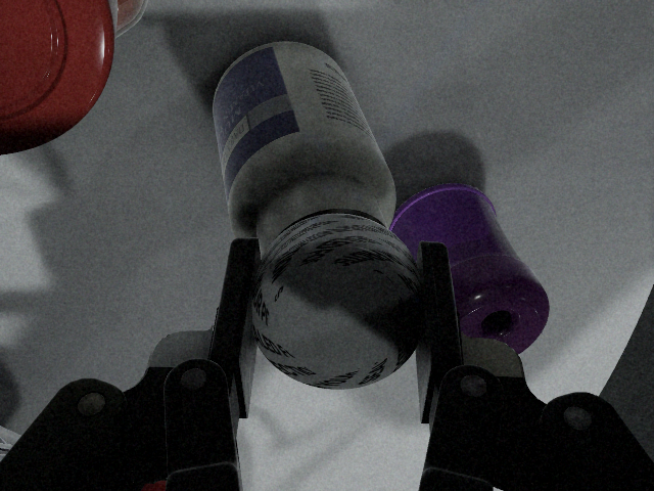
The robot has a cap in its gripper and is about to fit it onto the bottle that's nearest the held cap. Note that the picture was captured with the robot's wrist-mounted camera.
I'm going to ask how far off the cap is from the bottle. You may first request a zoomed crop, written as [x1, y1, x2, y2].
[240, 140, 490, 390]
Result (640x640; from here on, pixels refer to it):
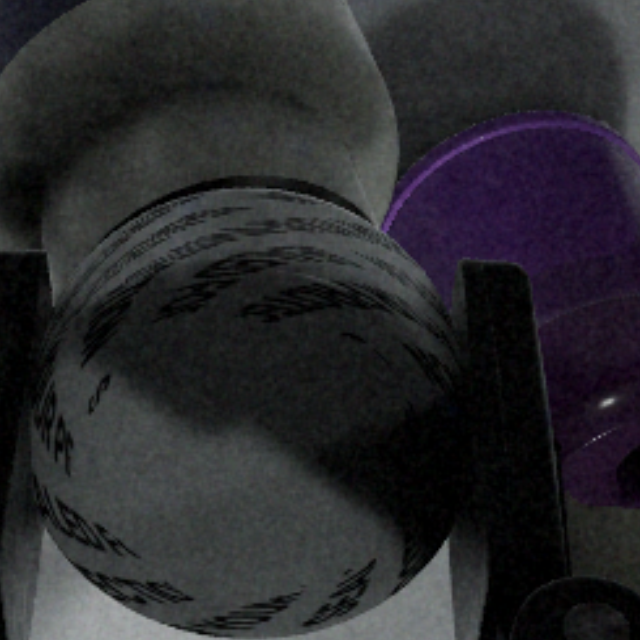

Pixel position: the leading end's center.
[250, 369]

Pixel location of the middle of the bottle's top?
[230, 311]

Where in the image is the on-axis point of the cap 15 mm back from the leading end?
[246, 455]

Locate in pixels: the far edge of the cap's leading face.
[291, 536]

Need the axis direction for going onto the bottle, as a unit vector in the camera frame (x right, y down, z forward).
[-0.20, -0.64, 0.75]

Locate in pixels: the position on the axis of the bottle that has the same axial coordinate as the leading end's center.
[247, 368]

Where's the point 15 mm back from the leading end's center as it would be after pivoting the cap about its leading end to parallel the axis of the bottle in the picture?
[285, 484]

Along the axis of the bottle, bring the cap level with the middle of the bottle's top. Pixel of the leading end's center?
[232, 313]

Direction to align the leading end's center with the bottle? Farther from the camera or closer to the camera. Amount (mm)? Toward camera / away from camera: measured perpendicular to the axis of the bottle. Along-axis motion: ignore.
0 mm

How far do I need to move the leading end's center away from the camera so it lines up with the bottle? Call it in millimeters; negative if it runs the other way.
0

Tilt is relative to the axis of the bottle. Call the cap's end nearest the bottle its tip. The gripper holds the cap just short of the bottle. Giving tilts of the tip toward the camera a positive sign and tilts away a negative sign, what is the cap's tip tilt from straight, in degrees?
-17°

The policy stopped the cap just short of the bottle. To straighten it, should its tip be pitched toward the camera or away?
Its tip should be pitched toward the camera.

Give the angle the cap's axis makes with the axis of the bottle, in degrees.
19°
